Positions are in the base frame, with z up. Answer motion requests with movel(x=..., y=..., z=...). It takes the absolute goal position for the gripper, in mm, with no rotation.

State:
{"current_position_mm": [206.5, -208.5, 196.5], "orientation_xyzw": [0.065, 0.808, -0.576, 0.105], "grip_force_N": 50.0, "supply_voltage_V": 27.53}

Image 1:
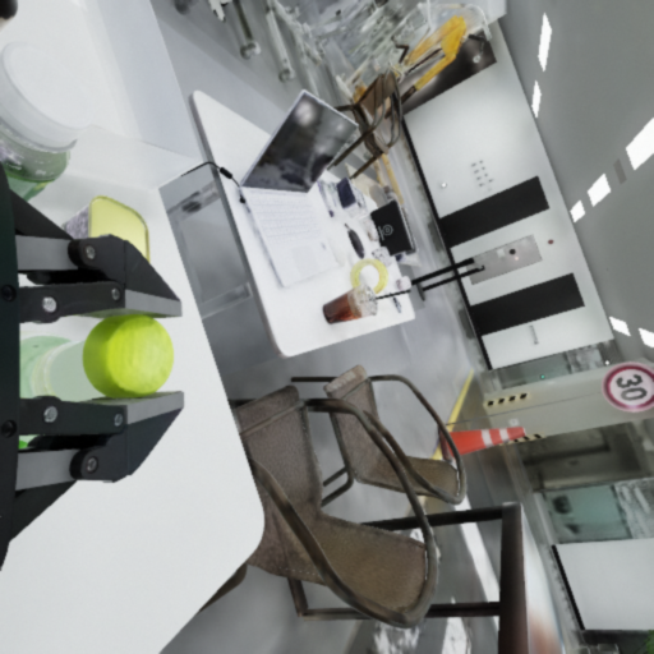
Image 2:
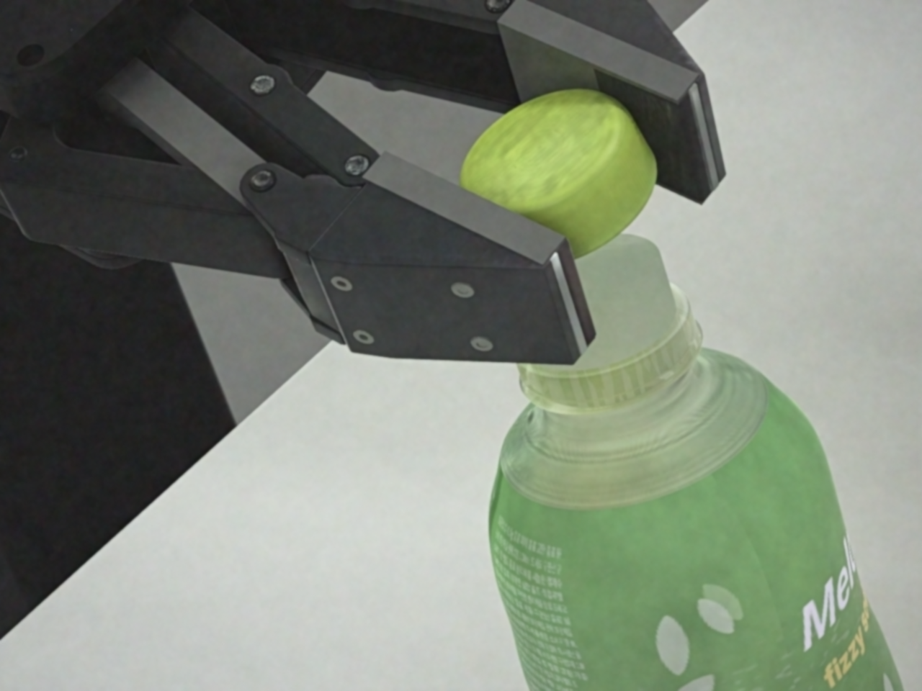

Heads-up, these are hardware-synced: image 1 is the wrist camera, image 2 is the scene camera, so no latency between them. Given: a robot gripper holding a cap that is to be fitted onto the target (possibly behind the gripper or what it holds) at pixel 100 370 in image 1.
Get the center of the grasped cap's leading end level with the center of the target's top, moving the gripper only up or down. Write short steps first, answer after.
Now at [206.5, -208.5, 196.5]
Move by [0.0, 0.0, -13.7]
x: 206.5 + 0.0 = 206.5
y: -208.5 + 0.0 = -208.5
z: 196.5 - 13.7 = 182.8
Final answer: movel(x=206.5, y=-208.5, z=182.8)
